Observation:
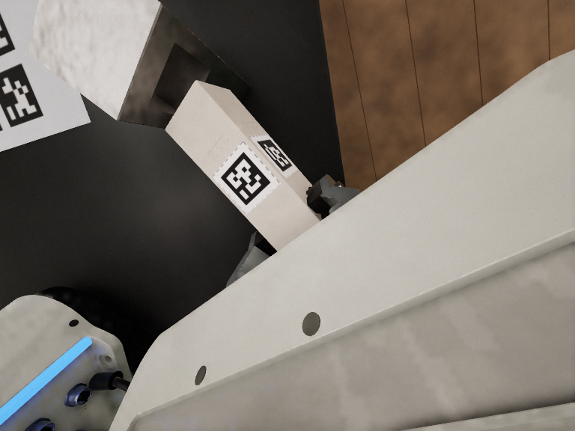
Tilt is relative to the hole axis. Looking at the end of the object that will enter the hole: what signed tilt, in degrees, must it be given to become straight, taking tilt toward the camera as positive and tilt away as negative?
-4°
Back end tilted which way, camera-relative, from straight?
Away from the camera.
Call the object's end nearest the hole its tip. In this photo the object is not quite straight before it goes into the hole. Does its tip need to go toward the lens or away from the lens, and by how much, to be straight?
Away from the lens, 4°
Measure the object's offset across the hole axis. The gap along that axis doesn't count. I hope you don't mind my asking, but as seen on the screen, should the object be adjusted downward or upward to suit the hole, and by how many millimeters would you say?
Upward, 4 mm
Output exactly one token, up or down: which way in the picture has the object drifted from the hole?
down
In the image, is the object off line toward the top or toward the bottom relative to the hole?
Toward the bottom
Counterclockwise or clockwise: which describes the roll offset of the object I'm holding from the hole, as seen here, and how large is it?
Counterclockwise, 9°.
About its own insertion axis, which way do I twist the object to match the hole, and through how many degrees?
Clockwise, through 9 degrees.
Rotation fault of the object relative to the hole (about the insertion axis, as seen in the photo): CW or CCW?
CCW
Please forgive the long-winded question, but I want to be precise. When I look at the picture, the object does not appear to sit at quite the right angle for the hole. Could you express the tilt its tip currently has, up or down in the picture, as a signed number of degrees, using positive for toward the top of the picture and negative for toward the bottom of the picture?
+12°
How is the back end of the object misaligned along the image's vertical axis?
Tilted down
